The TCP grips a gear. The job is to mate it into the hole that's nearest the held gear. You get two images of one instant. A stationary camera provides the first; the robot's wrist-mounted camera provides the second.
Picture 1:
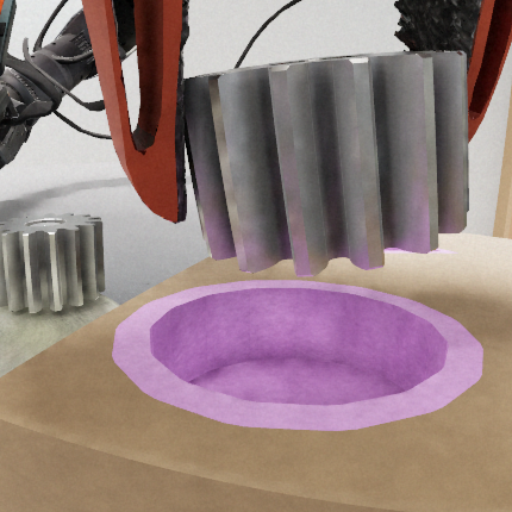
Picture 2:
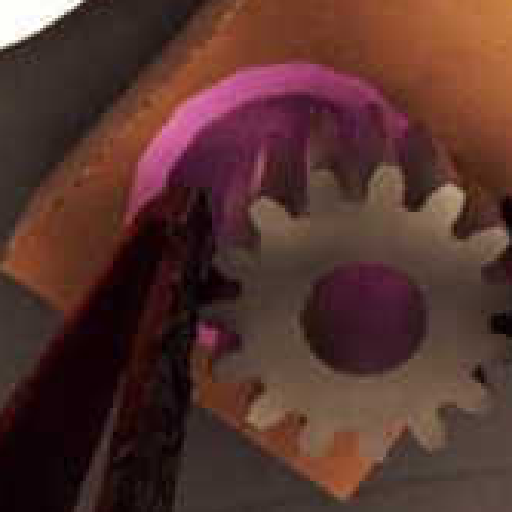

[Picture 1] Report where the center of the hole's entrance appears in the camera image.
(299, 330)

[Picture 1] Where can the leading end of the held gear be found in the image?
(335, 219)

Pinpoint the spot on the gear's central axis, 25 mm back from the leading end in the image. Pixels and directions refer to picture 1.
(320, 61)

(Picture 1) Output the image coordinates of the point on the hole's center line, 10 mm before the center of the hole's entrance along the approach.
(302, 267)

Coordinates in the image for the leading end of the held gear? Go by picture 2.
(353, 226)

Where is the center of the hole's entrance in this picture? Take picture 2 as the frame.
(285, 214)

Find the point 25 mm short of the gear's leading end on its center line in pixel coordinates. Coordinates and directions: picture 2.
(364, 318)

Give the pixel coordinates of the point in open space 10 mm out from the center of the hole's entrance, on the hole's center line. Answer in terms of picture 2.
(297, 237)

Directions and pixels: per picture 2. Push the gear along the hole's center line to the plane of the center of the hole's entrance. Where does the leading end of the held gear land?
(326, 191)

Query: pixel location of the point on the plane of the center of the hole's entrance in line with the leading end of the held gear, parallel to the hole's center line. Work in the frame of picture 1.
(328, 316)

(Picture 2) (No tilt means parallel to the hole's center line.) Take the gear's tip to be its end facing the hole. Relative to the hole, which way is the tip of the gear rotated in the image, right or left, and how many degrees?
Right, 14 degrees

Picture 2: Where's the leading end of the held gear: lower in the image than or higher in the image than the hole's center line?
Higher

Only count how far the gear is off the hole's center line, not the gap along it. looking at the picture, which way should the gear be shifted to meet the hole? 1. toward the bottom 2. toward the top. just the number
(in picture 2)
1

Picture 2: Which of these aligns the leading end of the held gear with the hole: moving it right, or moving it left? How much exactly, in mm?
Left, 8 mm

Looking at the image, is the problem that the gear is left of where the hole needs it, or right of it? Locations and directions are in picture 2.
It's right of it.

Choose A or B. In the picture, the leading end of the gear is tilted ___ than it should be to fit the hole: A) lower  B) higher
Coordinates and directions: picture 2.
B
